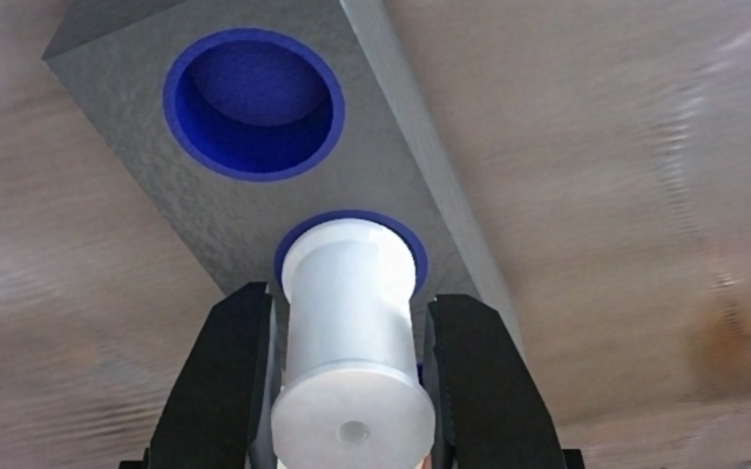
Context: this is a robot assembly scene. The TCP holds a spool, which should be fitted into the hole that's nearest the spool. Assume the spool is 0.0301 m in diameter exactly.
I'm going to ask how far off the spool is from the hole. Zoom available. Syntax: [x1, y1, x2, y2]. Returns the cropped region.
[100, 49, 520, 469]
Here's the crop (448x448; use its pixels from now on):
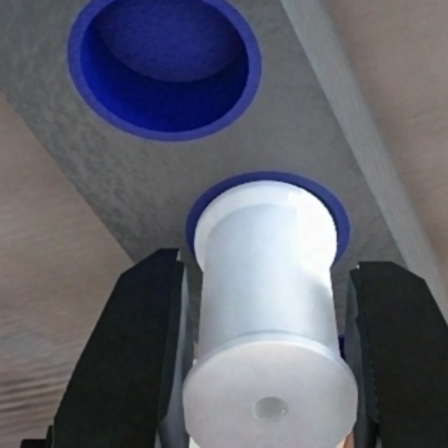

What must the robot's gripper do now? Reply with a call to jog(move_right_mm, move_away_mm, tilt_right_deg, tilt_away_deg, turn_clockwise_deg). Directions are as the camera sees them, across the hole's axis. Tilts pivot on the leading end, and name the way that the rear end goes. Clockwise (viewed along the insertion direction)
jog(0.5, 0.5, -1, 9, 0)

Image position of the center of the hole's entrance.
(267, 234)

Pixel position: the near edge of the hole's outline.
(268, 179)

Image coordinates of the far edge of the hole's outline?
(267, 282)

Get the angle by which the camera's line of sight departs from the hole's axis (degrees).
44

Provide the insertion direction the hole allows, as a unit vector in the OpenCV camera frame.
[-0.02, -0.66, 0.75]

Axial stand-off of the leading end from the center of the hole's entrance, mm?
2.4 mm

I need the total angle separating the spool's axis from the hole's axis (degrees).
9
